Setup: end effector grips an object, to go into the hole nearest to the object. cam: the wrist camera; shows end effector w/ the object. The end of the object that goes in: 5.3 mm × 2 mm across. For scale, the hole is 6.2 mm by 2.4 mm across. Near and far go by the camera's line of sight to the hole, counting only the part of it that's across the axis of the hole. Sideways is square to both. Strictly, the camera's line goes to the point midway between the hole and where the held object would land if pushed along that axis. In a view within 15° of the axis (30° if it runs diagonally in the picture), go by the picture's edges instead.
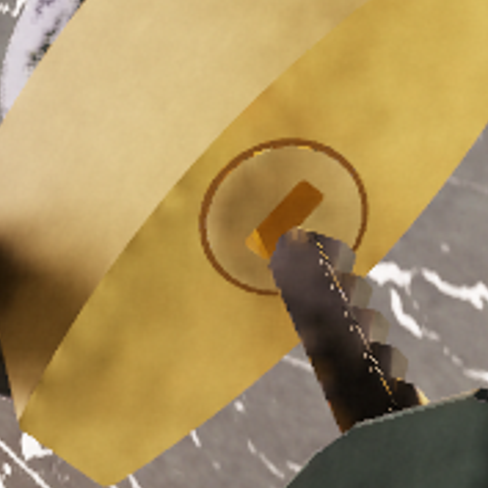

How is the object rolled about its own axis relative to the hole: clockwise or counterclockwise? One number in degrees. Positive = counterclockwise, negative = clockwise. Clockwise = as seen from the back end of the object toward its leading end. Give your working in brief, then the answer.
Across its leading end, its midline runs from (269, 256) to (312, 224)
Matched to the hole, that would run from (272, 258) to (309, 221)
So it's rolled about 10° clockwise
Answer: -10
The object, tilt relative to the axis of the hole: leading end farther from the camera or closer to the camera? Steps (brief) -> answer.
Leading end at (291, 240)
10 mm back along its center line: (337, 336)
If it were straight, that would be at (328, 311)
The difference has a component of 27.3 px farther from the camera
At about 14.37 px/mm, that's 27.3 / 14.37 = 1.9 mm
Its back end leans asin(1.9 / 10) = 11° that way, so its leading end points closer to the camera
Answer: Closer
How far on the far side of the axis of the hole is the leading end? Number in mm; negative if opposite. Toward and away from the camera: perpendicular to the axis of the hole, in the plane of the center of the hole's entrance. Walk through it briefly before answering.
Leading end at (291, 240), hole at (284, 219)
Gap along the axis ≈ 10.8 mm
Pushed straight in, it lands at (255, 171)
Its miss has a component of 55.9 px closer to the camera
Scale that way ≈ 12.98 px/mm
Offset = 55.9 / 12.98 = 4.3 mm
Answer: -4.3
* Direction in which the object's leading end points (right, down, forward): [-0.22, -0.51, 0.84]
